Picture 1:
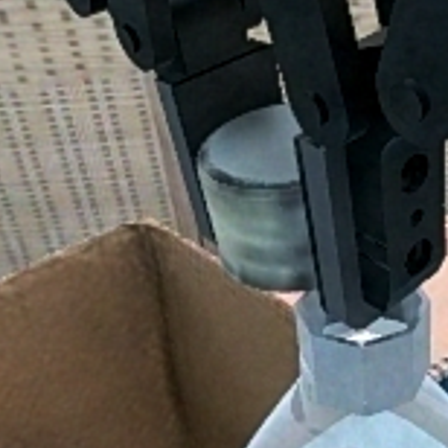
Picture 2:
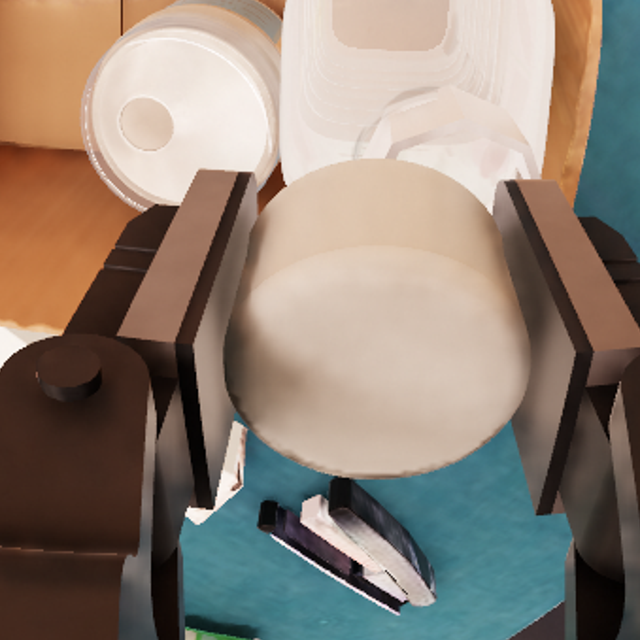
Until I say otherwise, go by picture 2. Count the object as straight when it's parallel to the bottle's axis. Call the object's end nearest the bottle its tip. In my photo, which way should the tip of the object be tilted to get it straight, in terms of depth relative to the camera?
Away from the camera
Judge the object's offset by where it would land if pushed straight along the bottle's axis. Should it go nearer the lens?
Yes
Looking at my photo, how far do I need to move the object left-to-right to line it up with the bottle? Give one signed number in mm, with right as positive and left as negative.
+11.6 mm
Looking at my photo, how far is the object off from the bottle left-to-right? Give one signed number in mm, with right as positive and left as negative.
-11.6 mm
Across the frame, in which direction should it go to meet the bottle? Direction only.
right
